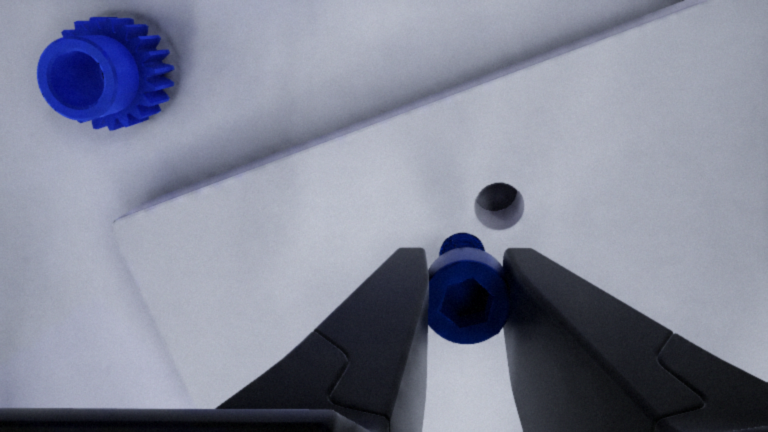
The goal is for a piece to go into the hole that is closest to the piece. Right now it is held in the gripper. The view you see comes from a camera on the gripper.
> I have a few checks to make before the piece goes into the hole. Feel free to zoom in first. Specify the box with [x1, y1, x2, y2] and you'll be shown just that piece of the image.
[360, 160, 570, 370]
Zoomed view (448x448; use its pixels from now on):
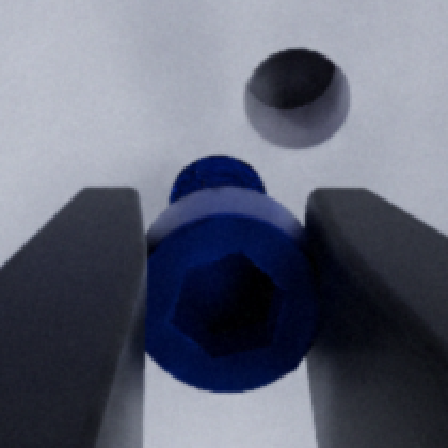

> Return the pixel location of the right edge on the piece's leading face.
(267, 193)

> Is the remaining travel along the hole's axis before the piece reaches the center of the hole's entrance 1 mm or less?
No

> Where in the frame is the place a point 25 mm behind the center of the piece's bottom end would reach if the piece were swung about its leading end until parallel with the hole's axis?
(223, 316)

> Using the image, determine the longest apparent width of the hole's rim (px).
103 px

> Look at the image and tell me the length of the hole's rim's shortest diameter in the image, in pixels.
99 px

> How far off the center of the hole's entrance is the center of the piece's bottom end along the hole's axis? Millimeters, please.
10.4 mm

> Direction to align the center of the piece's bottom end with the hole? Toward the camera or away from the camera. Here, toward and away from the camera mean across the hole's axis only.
Toward

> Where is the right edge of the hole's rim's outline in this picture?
(349, 92)

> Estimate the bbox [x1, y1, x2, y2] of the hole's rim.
[245, 49, 348, 148]

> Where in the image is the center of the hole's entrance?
(297, 99)

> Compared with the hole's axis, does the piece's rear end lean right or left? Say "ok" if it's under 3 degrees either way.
ok

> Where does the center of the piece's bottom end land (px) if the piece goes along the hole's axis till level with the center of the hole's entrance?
(216, 164)

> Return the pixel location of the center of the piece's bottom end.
(218, 200)

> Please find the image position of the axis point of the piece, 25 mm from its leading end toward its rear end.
(228, 293)

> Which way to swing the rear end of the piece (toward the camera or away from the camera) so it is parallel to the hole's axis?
Away

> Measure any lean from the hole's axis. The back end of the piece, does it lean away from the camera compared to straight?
No
